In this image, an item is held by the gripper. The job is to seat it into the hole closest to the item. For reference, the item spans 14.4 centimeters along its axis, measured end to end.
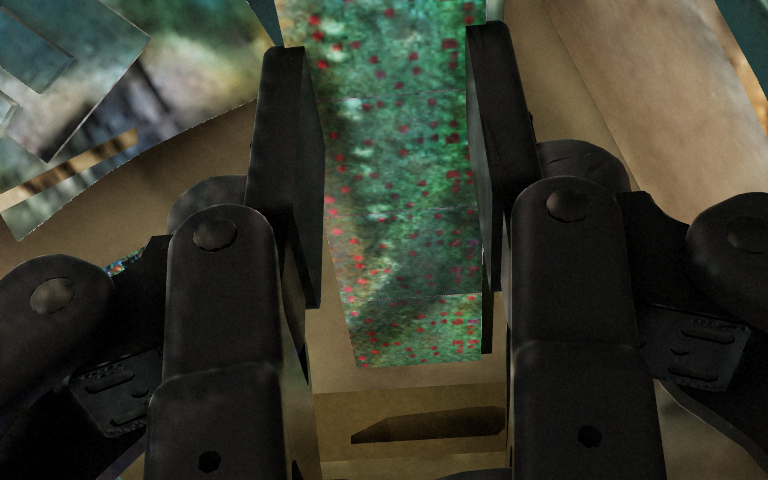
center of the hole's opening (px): (430, 424)
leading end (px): (424, 357)
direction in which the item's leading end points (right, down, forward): [0.09, 0.64, 0.76]
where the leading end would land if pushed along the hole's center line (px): (424, 365)
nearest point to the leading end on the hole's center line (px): (429, 416)
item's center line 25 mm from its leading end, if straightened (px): (418, 289)

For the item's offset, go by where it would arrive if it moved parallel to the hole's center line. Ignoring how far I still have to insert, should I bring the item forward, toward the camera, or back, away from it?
I should bring it forward.

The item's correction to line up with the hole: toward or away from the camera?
Toward

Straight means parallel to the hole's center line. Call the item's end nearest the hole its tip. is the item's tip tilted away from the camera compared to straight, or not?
yes
